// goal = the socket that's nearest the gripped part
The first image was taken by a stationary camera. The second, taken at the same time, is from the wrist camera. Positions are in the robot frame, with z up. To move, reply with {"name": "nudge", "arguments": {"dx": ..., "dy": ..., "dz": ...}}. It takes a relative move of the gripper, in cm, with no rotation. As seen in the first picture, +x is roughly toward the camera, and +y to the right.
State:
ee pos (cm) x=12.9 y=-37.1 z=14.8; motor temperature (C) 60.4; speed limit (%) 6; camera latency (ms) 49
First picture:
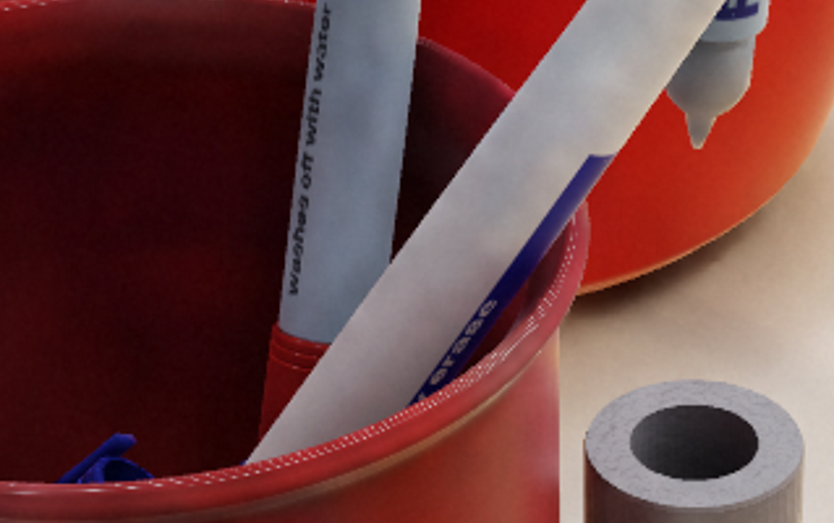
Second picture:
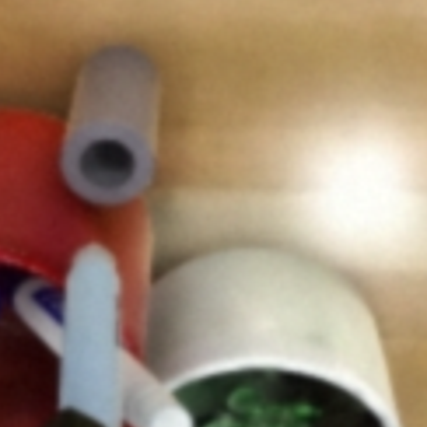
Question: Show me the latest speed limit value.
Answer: 6%
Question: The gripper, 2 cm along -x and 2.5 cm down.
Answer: {"name": "nudge", "arguments": {"dx": -2.0, "dy": 0.0, "dz": -2.5}}
